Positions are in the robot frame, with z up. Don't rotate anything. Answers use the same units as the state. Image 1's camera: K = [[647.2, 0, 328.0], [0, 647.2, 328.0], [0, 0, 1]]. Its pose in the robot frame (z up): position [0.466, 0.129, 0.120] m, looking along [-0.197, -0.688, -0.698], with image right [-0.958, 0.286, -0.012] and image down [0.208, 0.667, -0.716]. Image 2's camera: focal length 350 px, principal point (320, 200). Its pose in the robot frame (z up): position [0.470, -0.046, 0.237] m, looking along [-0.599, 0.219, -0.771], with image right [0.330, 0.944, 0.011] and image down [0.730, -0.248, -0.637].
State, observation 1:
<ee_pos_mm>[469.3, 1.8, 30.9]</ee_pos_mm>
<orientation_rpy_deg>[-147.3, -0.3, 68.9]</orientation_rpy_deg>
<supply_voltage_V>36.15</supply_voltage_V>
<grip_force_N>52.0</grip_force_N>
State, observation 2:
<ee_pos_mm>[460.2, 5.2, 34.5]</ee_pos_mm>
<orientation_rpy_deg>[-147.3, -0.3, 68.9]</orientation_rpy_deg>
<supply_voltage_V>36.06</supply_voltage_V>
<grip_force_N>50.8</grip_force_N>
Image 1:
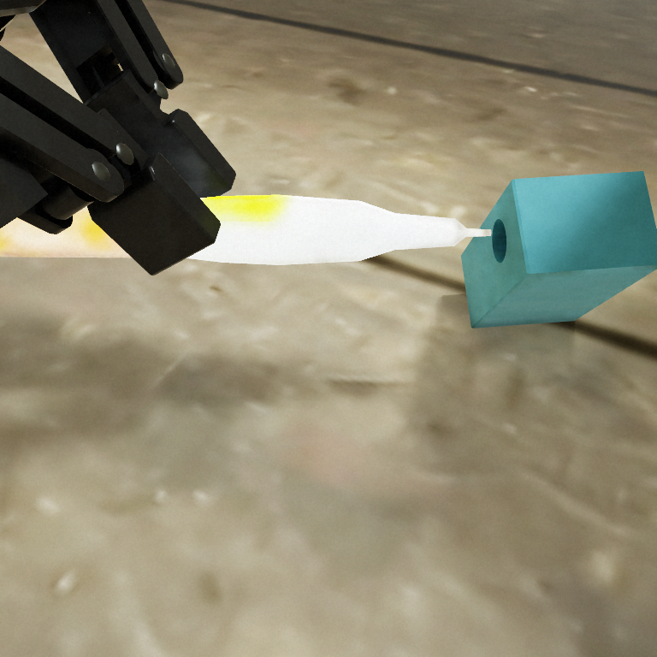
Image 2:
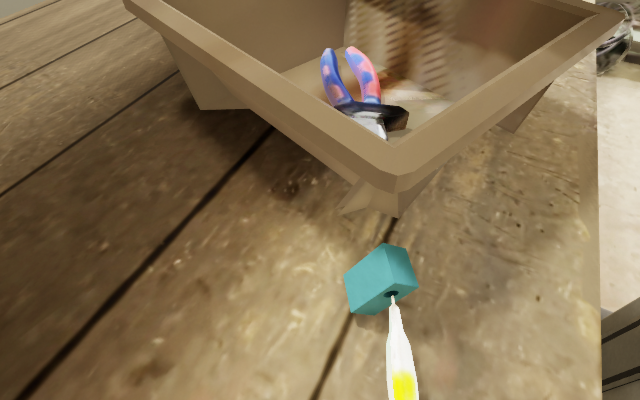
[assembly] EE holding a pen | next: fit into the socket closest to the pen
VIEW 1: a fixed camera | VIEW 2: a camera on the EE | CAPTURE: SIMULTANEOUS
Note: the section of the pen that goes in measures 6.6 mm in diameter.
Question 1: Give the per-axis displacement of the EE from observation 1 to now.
[-9.1, 3.4, 3.6]
